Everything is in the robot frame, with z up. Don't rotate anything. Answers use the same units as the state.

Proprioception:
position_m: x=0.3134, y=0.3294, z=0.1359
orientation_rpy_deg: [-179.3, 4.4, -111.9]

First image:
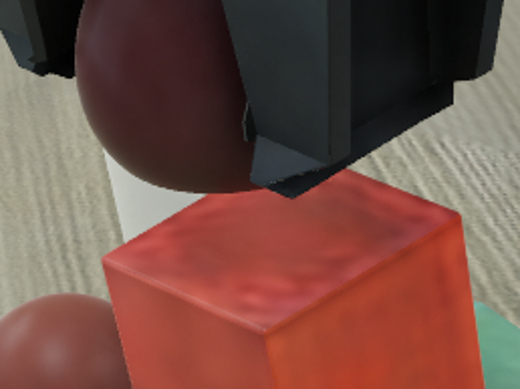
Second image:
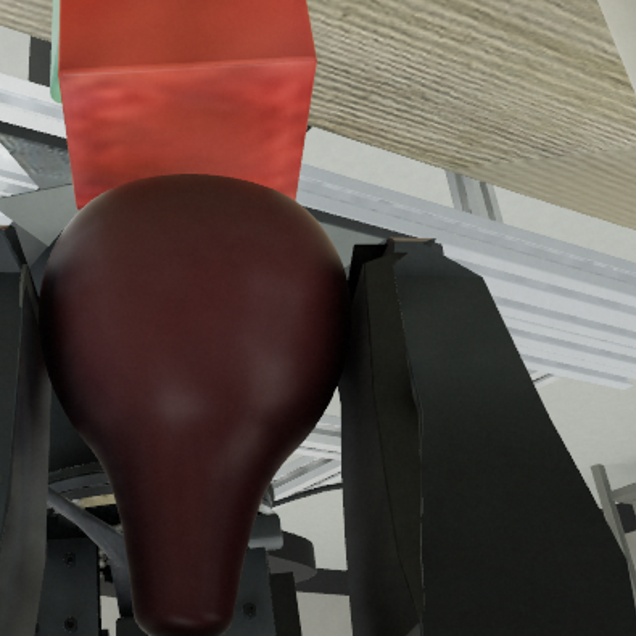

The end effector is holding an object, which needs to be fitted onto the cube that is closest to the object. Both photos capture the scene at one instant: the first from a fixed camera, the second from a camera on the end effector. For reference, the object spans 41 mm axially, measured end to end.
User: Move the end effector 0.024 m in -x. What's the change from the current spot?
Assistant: x=-0.0240, y=0.0000, z=0.0000
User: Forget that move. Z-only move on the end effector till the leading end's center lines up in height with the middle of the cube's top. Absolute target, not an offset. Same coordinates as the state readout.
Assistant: x=0.3134, y=0.3294, z=0.1214
